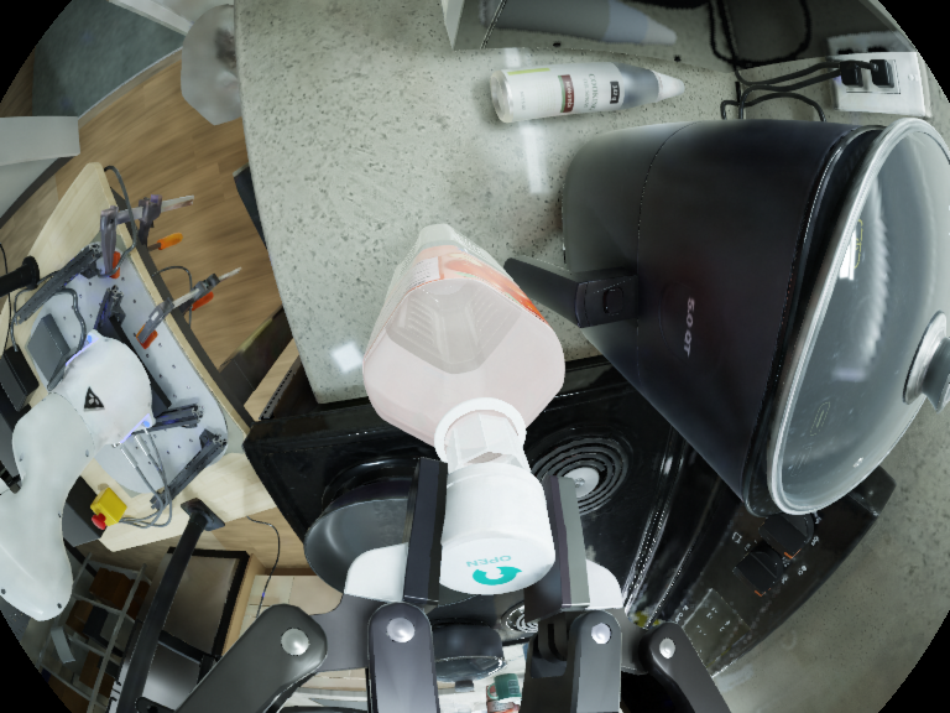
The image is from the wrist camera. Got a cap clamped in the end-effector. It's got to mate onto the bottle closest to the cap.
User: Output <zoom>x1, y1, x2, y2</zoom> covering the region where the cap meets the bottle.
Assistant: <zoom>320, 390, 550, 620</zoom>
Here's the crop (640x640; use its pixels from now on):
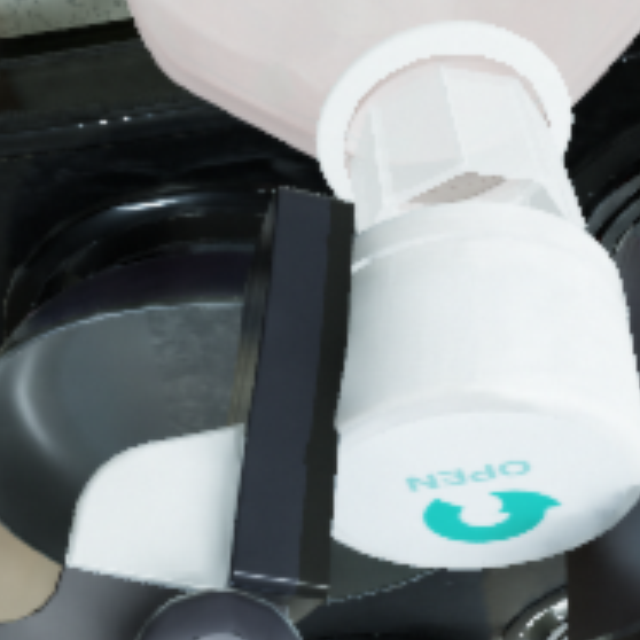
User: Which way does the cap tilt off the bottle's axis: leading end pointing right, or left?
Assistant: right
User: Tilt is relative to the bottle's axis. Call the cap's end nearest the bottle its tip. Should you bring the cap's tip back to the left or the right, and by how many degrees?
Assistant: The left, 4°
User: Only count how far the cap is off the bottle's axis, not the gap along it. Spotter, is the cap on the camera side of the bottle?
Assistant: Yes
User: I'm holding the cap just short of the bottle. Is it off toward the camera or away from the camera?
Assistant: It's off toward the camera.
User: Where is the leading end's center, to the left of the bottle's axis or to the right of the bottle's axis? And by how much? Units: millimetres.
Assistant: left, 2 mm
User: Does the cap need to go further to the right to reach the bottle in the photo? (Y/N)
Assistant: Y
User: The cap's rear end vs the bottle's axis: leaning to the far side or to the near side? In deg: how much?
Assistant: 0 degrees
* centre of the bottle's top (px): [474, 246]
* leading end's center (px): [465, 312]
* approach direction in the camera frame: [-0.12, -0.43, 0.89]
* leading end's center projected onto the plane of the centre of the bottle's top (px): [447, 221]
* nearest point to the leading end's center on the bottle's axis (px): [494, 336]
